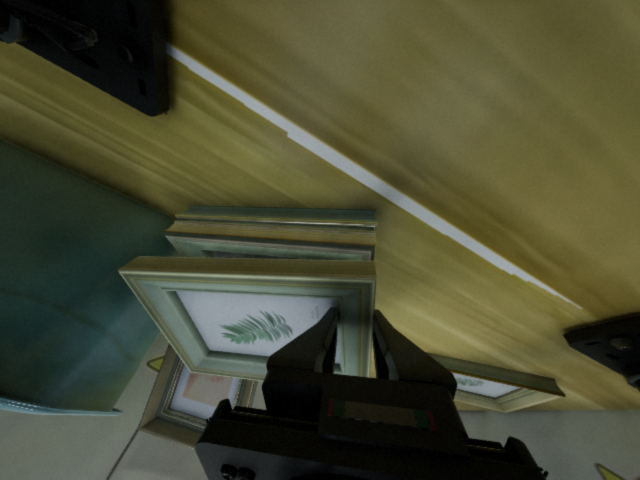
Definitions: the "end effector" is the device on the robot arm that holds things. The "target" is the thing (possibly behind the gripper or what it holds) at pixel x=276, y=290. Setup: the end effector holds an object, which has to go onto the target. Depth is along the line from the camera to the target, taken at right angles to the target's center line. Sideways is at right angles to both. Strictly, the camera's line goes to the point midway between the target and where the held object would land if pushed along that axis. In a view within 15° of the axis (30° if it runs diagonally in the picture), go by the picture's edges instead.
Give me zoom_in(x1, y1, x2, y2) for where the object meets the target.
zoom_in(20, 90, 410, 480)
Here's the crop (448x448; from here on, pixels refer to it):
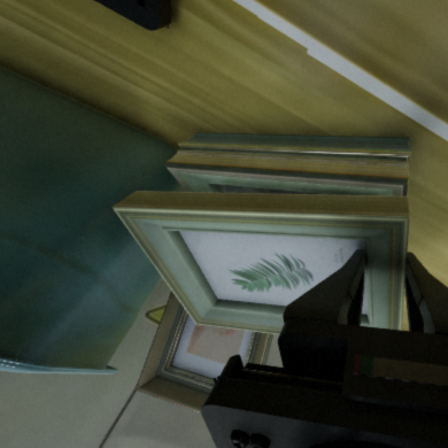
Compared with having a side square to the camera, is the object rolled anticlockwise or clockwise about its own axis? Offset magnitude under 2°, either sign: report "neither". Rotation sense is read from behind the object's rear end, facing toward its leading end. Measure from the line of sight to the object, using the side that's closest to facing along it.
anticlockwise
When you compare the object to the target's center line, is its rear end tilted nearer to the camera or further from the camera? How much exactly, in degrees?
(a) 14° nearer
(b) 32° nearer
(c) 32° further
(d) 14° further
a
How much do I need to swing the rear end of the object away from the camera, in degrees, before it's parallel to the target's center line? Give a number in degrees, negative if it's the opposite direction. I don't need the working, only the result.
+14
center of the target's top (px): (294, 230)
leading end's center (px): (281, 264)
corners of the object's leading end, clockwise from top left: (136, 190), (407, 195), (399, 325), (208, 304)
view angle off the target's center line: 62°
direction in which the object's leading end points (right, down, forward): [0.15, -0.51, 0.85]
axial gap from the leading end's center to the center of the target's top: 33 mm
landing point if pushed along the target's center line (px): (295, 230)
